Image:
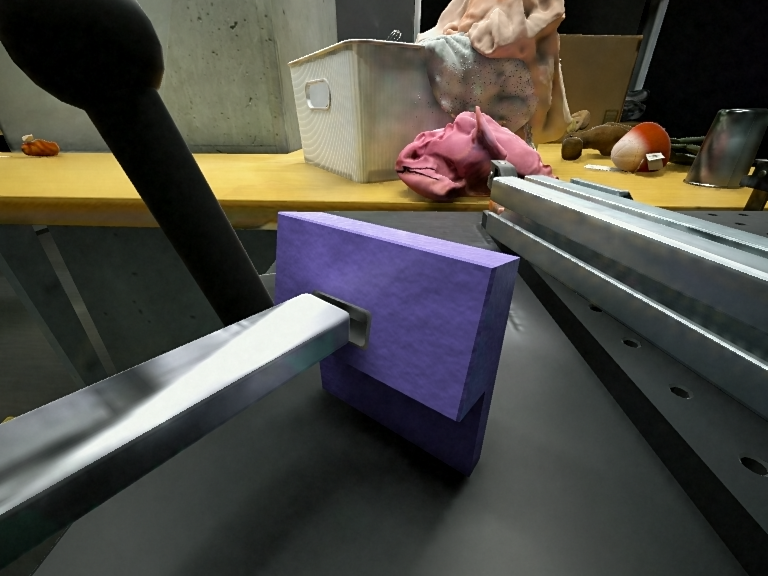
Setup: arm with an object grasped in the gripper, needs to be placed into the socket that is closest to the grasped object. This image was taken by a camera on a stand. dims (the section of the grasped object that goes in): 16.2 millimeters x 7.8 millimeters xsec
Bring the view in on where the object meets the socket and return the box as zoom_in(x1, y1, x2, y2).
zoom_in(0, 100, 430, 530)
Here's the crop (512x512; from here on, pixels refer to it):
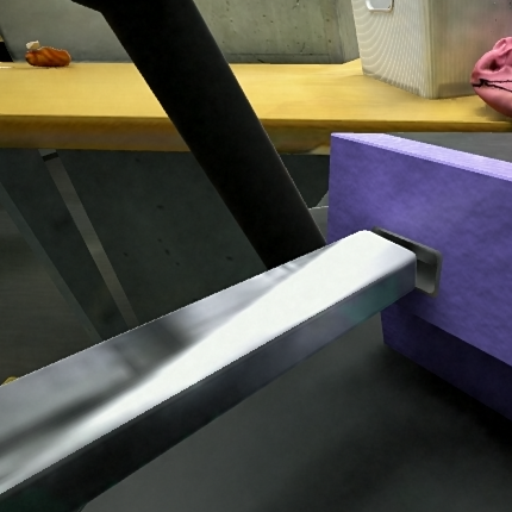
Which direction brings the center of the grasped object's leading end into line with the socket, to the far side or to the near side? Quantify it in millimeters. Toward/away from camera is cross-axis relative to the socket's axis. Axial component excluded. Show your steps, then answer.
Leading end at [392, 255], socket at [403, 260]
Gap along the axis ≈ 0.9 mm
Pushed straight in, it lands at [395, 254]
Its miss has a component of 5.8 px to the far side
Scale that way ≈ 3.39 px/mm
Offset = 5.8 / 3.39 = 1.7 mm
Final answer: 1.7 mm to the near side
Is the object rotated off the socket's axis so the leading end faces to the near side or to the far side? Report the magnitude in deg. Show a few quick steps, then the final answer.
If it were straight, the object would be seen about 47° from end-on
It's seen about 51° from end-on
Its back end leans 51 - 47 = 4° to the far side, so its leading end points to the near side
Final answer: 4° to the near side
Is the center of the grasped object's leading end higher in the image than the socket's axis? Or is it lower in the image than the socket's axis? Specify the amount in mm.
1.7 mm higher
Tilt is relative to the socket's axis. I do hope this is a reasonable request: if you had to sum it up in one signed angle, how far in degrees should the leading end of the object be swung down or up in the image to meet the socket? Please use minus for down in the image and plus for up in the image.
-7°
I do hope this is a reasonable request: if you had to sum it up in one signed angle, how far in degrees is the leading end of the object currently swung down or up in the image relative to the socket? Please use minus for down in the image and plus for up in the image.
+7°
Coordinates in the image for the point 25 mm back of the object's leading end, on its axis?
[282, 313]
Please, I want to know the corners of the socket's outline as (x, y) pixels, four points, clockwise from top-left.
[375, 228], [438, 253], [433, 295], [372, 266]
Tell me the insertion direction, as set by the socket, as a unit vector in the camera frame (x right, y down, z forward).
[0.58, -0.17, 0.80]
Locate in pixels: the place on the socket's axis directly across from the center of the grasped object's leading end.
[400, 261]
